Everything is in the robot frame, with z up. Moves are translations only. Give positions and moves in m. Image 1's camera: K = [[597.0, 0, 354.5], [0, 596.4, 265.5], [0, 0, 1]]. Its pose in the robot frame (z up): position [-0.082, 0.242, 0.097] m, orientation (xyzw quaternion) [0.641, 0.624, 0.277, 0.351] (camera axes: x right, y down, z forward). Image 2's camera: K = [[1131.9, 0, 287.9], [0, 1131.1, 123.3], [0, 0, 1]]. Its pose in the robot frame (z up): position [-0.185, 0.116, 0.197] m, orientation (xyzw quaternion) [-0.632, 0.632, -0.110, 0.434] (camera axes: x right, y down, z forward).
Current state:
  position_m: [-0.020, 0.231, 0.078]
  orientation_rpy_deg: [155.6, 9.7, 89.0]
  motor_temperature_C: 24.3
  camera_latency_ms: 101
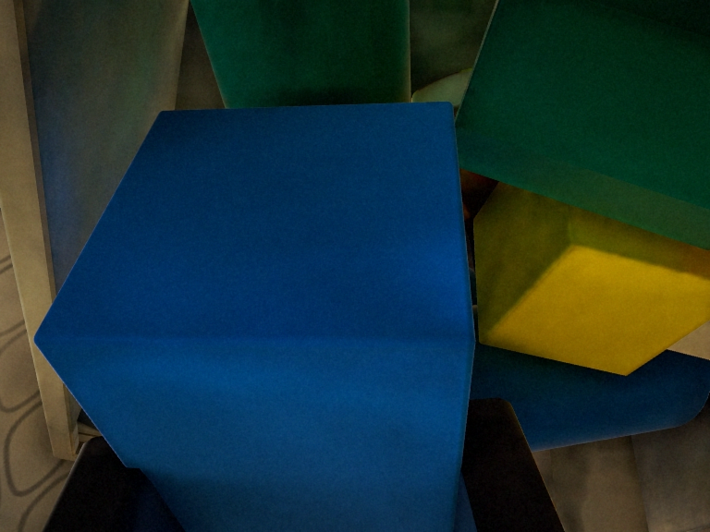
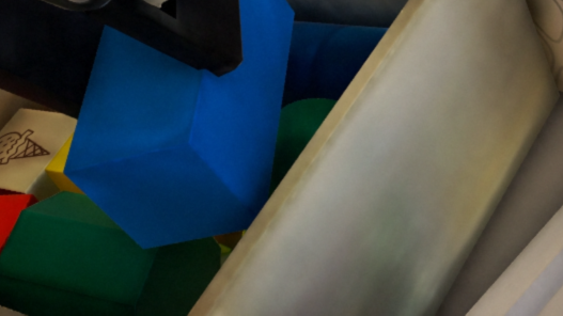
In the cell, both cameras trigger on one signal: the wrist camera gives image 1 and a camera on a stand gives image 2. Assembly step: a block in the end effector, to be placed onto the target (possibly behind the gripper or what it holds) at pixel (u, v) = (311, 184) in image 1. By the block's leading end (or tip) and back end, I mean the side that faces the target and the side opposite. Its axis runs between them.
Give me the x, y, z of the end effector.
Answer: [-0.020, 0.231, 0.078]
